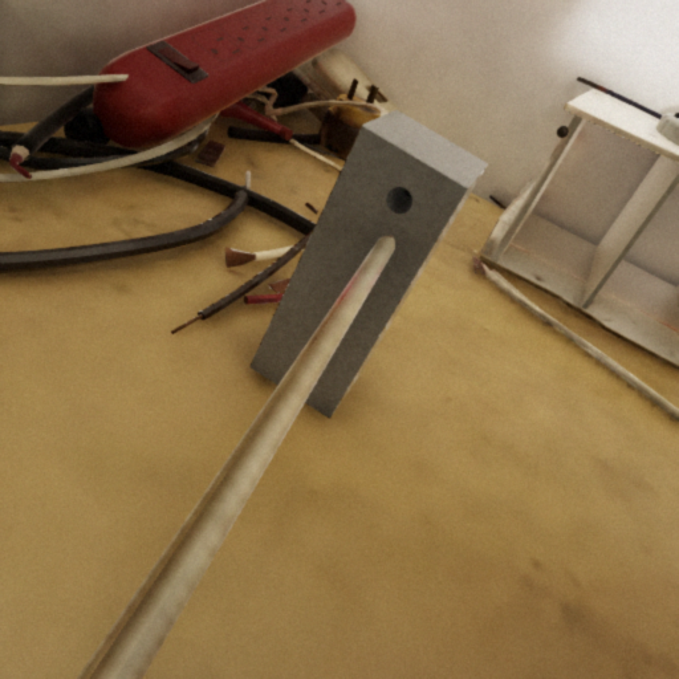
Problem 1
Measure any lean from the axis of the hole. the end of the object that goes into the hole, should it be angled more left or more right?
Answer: right
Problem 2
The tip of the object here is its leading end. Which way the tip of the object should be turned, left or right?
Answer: It should be turned to the right.
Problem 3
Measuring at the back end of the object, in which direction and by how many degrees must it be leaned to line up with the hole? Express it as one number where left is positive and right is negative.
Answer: +6°
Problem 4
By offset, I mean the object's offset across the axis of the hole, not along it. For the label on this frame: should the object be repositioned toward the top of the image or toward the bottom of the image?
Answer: Top
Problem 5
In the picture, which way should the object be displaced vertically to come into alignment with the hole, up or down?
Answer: Up
